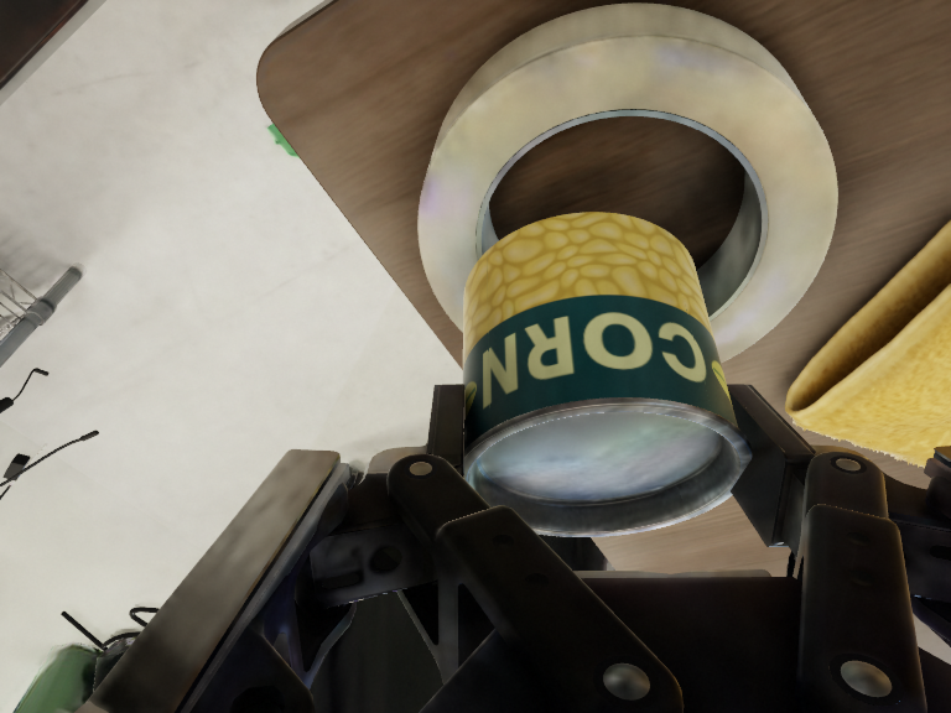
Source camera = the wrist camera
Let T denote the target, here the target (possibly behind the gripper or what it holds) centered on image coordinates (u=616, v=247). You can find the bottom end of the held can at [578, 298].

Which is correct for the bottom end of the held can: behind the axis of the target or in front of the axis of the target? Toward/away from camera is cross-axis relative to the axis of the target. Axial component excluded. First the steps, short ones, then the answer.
Leading end at [578, 298], target at [616, 247]
Gap along the axis ≈ 12.4 mm
Pushed straight in, it lands at [577, 272]
Its miss has a component of 21.1 px away from the viewer
Scale that way ≈ 2.91 px/mm
Offset = 21.1 / 2.91 = 7.3 mm
Answer: behind

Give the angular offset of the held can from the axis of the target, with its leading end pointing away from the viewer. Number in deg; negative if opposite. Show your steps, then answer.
If it were straight, the held can would be seen about 38° from end-on
It's seen about 49° from end-on
Its rear end leans 49 - 38 = 11° away from the viewer, so its leading end points toward the viewer
Answer: -11

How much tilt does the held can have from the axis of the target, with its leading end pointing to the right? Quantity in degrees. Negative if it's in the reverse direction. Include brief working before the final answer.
Leading end at [578, 298]
50 mm back along its center line: [597, 459]
If it were straight, that would be at [580, 434]
The difference has a component of 15.0 px to the right
At about 4.43 px/mm, that's 15.0 / 4.43 = 3.4 mm
Its rear end leans asin(3.4 / 50) = 4° that way, so its leading end points to the left
Answer: -4
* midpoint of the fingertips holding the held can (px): [586, 408]
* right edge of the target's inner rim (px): [761, 236]
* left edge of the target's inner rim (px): [482, 258]
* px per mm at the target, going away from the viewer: 3.0
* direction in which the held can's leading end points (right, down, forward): [0.00, -0.80, 0.59]
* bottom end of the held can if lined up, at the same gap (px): [619, 273]
